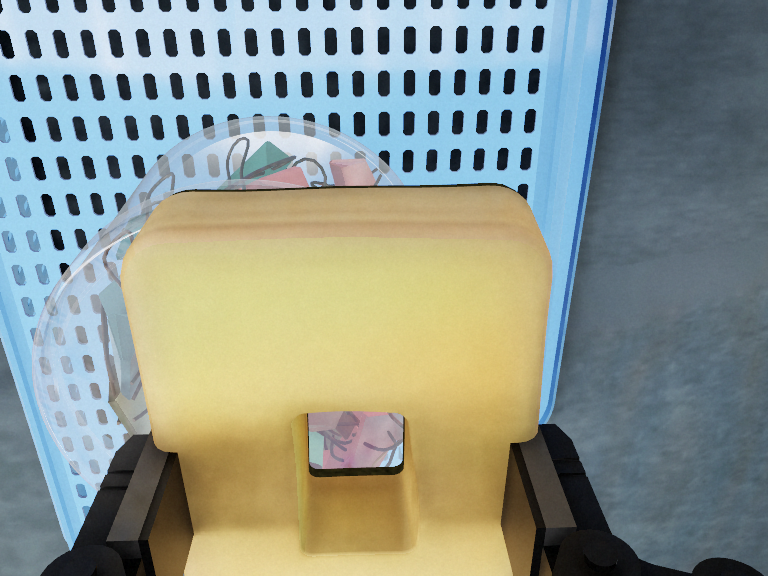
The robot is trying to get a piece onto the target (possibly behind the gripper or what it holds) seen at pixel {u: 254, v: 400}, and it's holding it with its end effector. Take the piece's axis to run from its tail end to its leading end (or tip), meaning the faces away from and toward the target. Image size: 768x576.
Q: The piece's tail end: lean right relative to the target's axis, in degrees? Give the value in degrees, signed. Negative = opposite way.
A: -1

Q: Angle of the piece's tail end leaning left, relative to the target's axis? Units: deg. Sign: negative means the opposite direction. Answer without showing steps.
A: 1

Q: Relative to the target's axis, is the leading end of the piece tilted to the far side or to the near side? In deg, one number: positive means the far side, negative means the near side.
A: -2

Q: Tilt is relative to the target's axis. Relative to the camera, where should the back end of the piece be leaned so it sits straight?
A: Toward the camera
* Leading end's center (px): [348, 411]
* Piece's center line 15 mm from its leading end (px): [348, 458]
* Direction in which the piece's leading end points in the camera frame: [-0.04, -0.50, 0.86]
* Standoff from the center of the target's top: 4.2 mm
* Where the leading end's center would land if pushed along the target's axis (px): [348, 400]
